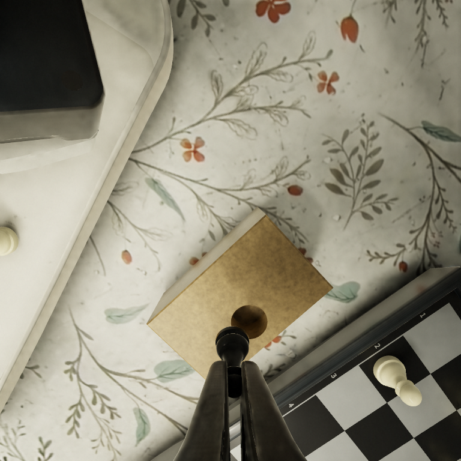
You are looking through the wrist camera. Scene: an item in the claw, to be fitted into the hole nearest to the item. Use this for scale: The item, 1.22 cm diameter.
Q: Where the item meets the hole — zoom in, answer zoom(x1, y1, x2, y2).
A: zoom(130, 220, 330, 420)
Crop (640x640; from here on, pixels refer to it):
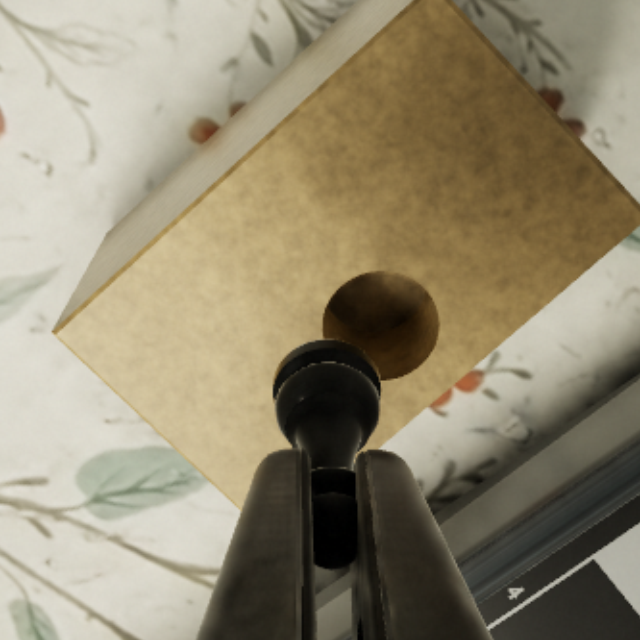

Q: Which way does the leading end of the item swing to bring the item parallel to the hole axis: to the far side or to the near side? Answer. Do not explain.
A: far side

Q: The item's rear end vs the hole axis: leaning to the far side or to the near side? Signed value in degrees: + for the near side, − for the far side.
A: -10

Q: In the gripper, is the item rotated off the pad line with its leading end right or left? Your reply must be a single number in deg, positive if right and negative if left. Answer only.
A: 0

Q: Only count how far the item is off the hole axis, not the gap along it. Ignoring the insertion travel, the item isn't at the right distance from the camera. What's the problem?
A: It's too close to the camera.

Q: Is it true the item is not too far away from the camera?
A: Yes

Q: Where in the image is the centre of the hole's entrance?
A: (380, 326)

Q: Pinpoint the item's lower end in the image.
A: (326, 381)

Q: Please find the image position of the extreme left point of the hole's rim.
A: (322, 332)

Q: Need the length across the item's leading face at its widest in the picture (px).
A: 106 px

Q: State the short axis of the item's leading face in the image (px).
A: 87 px

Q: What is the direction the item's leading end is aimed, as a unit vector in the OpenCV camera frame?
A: [-0.02, -0.33, 0.94]

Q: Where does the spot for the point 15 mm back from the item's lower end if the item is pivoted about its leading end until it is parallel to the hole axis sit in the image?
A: (329, 461)

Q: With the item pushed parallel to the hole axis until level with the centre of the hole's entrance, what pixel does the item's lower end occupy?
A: (323, 295)
